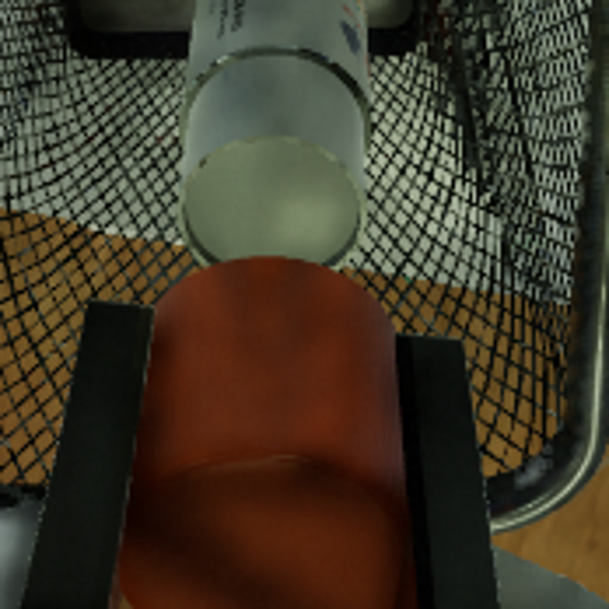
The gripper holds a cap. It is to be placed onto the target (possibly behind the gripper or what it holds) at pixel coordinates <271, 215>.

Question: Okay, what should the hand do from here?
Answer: Shift the cap 5.1 mm to the far side. Then slide it straight on.
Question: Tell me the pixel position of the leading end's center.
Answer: (269, 361)
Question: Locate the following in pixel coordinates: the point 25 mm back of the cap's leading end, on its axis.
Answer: (262, 563)
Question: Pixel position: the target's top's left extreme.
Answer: (176, 211)
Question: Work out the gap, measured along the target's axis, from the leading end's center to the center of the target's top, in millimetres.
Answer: 31.5 mm
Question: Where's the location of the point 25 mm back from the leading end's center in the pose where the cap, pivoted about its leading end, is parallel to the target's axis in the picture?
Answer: (261, 563)
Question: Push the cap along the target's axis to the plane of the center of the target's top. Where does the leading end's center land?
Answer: (276, 181)
